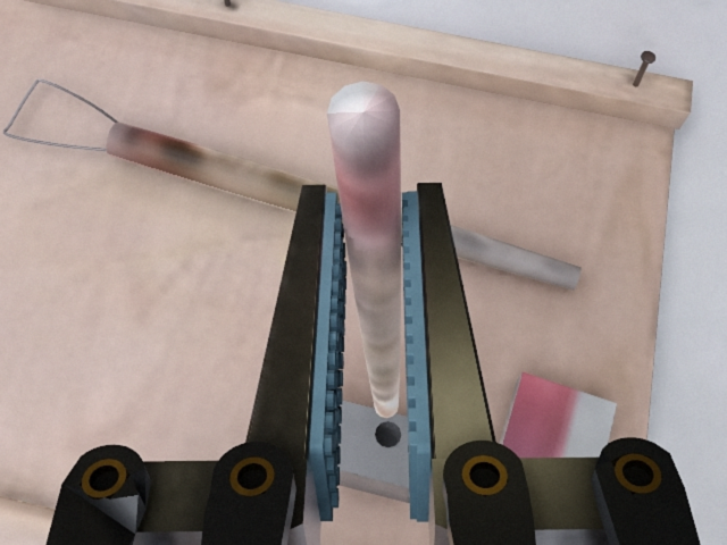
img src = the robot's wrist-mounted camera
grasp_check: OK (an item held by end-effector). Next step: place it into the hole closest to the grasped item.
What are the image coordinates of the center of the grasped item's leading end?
x=386, y=406

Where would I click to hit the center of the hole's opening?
x=388, y=434

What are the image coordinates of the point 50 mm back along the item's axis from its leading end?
x=383, y=366

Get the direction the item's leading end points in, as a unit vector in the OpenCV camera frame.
[0.04, 0.38, 0.92]

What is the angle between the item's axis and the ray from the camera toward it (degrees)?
14°

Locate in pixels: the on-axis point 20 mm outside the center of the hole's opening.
x=391, y=421

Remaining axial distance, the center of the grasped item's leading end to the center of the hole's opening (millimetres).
Unclear when looking along the axis: probably 8 to 43 mm. A side view would help.

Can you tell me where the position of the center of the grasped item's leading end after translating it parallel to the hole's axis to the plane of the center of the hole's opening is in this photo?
x=381, y=428

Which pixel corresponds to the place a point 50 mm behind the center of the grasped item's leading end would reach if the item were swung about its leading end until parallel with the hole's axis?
x=395, y=362

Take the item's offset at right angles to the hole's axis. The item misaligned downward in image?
No

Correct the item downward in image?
Yes

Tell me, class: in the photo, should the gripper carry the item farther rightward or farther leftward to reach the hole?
It should carry it farther rightward.

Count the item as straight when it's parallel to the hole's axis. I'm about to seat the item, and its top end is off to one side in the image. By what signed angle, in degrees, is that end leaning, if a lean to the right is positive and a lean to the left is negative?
-4°

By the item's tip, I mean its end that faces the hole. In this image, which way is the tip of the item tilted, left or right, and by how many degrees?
Right, 4 degrees

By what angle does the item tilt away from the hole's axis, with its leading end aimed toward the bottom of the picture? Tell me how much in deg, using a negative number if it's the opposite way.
-1

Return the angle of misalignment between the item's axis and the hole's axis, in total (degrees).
4°
